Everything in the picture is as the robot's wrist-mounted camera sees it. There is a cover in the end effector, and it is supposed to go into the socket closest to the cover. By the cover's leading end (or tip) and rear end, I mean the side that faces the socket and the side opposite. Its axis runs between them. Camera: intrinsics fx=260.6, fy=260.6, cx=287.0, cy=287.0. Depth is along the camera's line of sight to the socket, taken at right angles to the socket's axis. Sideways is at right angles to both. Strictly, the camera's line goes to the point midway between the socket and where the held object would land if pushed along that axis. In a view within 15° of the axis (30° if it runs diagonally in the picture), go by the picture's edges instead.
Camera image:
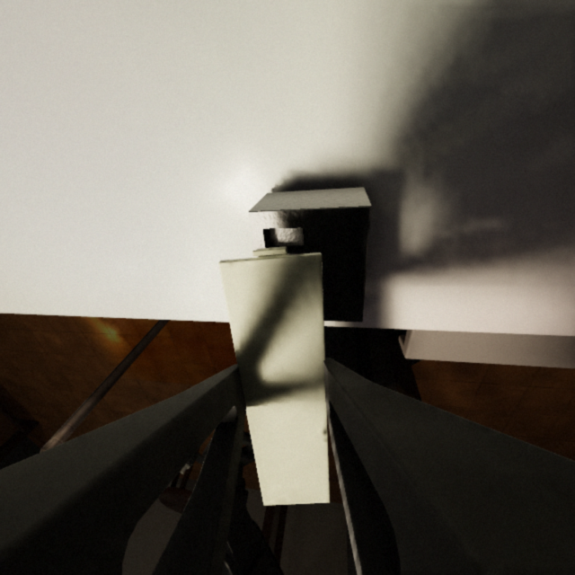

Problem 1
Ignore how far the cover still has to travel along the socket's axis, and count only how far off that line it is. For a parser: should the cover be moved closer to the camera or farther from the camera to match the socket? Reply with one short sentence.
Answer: It should be moved farther from the camera.
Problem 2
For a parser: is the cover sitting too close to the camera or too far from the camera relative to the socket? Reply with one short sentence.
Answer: It is too close to the camera.
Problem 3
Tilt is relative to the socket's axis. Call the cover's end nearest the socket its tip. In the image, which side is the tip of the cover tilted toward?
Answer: Left
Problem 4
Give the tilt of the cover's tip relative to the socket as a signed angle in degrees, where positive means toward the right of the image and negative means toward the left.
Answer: -4°
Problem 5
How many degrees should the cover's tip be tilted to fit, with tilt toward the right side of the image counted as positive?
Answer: 4°
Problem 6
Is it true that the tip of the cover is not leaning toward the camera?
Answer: Yes
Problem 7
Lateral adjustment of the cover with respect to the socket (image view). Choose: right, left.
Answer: Right
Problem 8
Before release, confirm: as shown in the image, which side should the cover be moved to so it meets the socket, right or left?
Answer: Right
